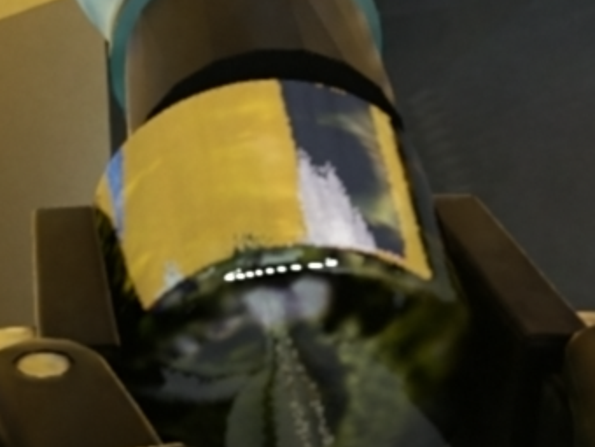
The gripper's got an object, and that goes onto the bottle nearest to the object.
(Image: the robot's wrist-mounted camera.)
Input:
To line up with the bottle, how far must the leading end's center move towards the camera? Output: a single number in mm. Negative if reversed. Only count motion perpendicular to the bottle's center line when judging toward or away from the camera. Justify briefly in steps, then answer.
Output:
Leading end at [256, 213], bottle at [268, 171]
Gap along the axis ≈ 8.0 mm
Pushed straight on, it lands at [249, 177]
Its miss has a component of 1.4 px farther from the camera
Scale that way ≈ 6.88 px/mm
Offset = 1.4 / 6.88 = 0.2 mm
Final answer: +0.2

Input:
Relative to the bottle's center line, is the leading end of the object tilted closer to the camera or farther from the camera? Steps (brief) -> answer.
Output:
If it were straight, the object would be seen about 35° from end-on
It's seen about 41° from end-on
Its tail end leans 41 - 35 = 6° farther from the camera, so its leading end points closer to the camera
Final answer: closer
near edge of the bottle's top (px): [244, 51]
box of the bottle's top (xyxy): [130, 49, 407, 281]
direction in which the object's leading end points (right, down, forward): [0.01, -0.65, 0.76]
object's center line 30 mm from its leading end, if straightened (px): [289, 379]
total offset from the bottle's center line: 2.4 mm
